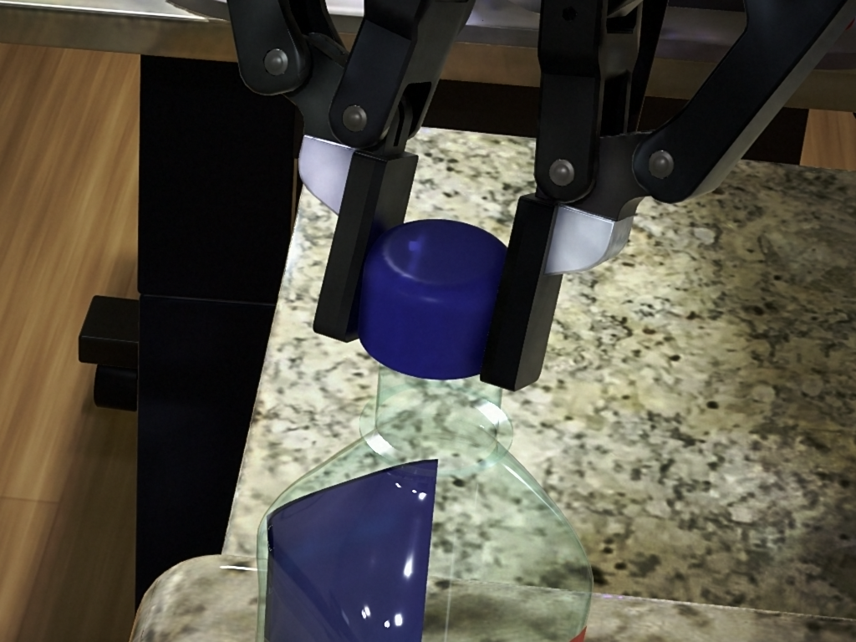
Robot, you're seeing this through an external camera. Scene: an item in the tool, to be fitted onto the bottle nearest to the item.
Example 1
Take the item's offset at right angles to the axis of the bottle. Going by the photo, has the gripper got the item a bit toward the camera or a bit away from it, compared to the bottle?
A bit away from the camera, 1.9 mm.
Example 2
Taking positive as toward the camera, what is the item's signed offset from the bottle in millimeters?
-1.9 mm
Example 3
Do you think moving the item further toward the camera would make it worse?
No
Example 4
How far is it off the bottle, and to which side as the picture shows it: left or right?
2.0 mm to the left
